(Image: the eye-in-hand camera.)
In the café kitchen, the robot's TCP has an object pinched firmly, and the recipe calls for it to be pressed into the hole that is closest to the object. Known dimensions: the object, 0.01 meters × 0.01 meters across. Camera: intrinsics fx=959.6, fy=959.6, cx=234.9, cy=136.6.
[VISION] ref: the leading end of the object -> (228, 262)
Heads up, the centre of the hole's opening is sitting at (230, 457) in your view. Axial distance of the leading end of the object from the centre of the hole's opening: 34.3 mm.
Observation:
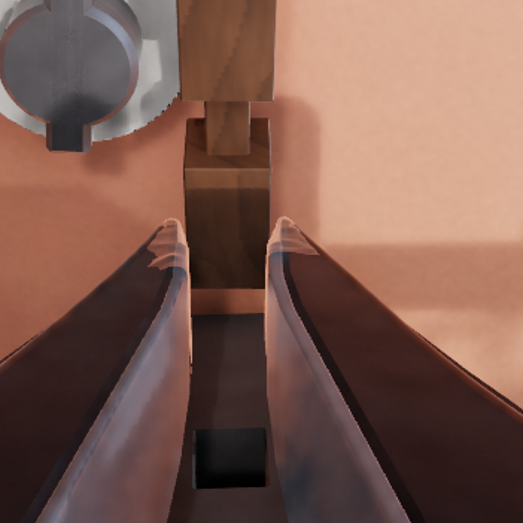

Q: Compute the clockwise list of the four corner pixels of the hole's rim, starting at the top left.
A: (193, 429), (265, 427), (270, 486), (192, 489)

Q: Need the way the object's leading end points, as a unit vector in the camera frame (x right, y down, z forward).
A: [0.00, 0.79, 0.61]

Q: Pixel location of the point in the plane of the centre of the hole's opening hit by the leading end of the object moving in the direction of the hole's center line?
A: (232, 448)

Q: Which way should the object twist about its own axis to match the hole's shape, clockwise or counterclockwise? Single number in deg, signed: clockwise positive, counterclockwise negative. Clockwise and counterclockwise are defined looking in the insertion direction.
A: -2

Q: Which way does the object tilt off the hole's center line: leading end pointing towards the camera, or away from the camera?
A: away

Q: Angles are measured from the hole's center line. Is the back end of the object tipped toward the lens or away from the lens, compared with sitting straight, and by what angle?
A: Toward the lens, 7°

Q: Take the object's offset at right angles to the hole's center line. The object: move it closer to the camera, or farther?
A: Closer

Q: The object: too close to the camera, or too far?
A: Too far

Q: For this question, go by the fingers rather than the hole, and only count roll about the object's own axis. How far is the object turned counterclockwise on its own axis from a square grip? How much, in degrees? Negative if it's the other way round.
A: 0

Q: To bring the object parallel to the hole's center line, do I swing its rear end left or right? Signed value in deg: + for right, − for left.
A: -1

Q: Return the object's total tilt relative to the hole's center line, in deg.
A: 7 degrees
